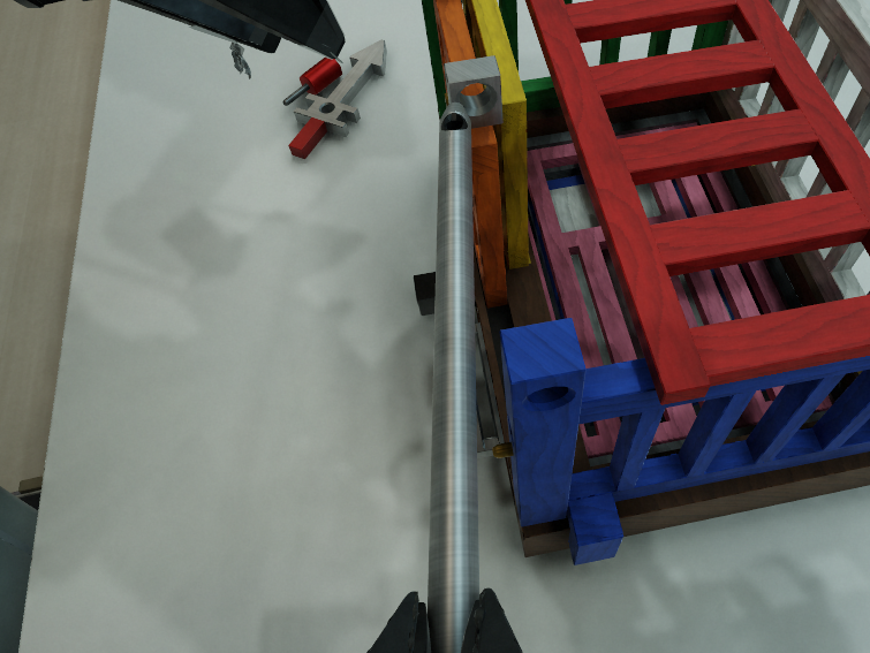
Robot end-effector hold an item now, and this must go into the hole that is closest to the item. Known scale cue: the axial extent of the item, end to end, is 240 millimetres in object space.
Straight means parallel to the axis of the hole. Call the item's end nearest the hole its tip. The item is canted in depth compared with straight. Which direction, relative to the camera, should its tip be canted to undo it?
Toward the camera
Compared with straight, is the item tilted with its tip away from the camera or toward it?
It's tilted with its tip away from the camera.
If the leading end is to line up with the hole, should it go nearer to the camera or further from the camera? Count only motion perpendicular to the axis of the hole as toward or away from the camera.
Further
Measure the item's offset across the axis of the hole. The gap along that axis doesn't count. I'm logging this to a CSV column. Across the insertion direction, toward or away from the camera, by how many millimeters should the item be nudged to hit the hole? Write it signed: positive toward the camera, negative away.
-5
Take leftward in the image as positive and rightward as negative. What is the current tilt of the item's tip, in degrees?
-8°
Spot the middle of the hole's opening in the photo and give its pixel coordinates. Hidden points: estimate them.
(476, 99)
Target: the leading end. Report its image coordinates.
(455, 108)
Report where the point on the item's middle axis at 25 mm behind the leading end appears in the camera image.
(455, 176)
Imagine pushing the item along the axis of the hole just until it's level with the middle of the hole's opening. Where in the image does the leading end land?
(451, 89)
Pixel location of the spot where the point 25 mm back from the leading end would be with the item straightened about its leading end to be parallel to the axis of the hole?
(470, 180)
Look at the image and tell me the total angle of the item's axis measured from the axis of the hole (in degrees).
9°
